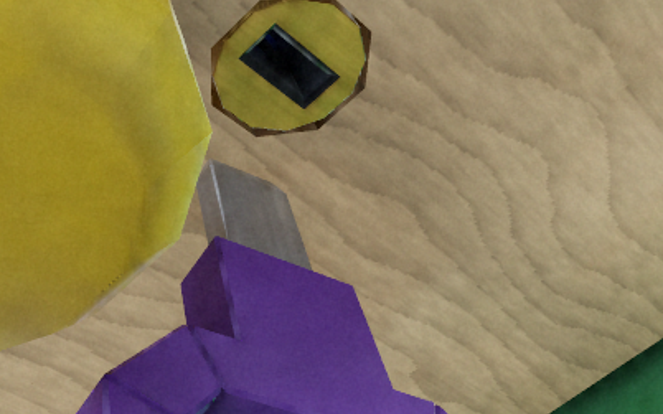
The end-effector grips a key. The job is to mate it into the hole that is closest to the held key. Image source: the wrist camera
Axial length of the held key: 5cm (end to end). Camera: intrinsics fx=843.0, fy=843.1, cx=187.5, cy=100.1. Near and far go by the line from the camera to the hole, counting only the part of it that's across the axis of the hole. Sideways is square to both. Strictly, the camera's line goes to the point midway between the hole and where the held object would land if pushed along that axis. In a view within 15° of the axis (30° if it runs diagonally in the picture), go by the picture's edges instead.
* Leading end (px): (237, 174)
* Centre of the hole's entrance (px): (289, 68)
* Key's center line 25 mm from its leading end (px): (293, 378)
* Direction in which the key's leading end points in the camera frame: [-0.12, -0.53, 0.84]
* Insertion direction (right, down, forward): [-0.17, -0.57, 0.81]
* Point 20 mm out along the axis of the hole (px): (343, 177)
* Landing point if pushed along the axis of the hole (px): (204, 77)
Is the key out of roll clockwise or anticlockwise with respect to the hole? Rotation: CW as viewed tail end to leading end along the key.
Anticlockwise
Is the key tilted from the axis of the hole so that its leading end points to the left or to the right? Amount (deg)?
Right, 1.8 degrees
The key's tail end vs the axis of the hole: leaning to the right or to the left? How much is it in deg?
Left, 1.8 degrees
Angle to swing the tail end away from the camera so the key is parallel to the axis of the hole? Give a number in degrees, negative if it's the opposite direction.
3.9
